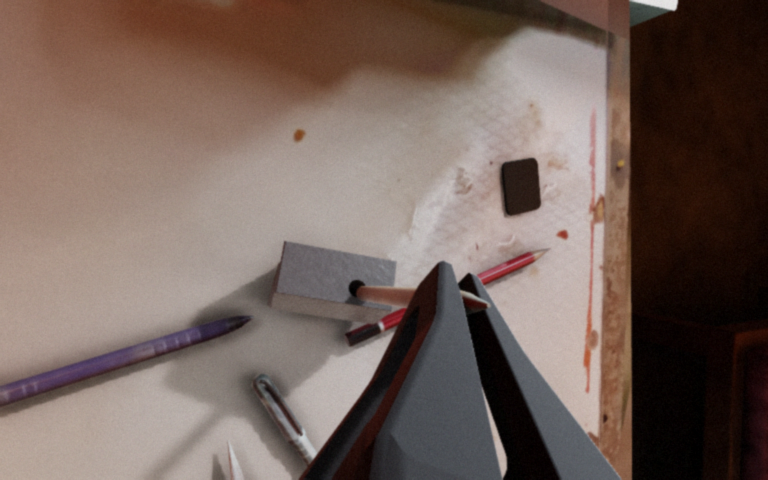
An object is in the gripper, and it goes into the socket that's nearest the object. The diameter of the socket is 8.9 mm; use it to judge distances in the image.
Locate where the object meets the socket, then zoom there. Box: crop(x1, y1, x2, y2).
crop(320, 230, 420, 330)
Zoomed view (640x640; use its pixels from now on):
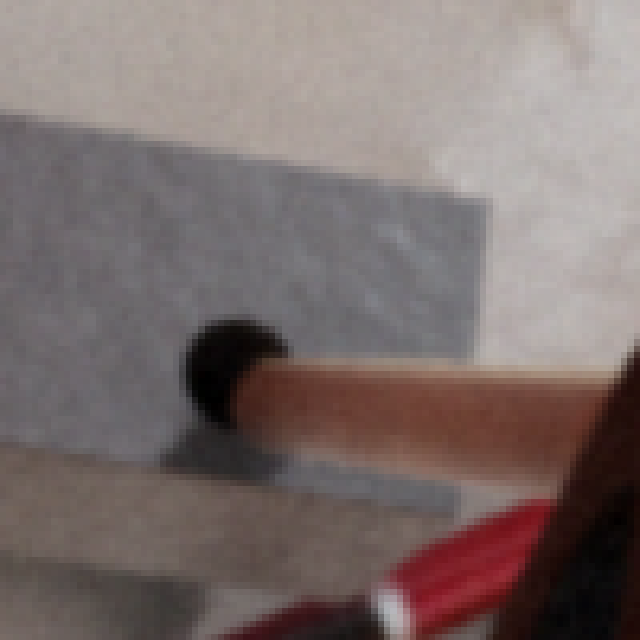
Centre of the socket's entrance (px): [239, 374]
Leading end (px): [274, 405]
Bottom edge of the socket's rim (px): [238, 430]
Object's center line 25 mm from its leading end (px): [351, 412]
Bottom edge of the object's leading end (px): [271, 453]
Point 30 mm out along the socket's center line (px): [326, 271]
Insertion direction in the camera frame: [-0.25, 0.33, 0.91]
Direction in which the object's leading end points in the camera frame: [-0.26, 0.08, 0.96]
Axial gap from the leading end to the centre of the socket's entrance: 1.2 mm
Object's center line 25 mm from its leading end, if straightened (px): [349, 324]
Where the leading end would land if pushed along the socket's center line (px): [271, 408]
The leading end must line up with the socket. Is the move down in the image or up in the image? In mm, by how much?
2.6 mm up
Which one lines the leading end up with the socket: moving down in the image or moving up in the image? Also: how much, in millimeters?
2.6 mm up
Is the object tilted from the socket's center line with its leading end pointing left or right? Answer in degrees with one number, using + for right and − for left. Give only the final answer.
-0.8
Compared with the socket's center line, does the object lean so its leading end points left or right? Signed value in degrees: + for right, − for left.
-0.8
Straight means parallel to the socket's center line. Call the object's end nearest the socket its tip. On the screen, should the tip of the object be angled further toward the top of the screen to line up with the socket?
No
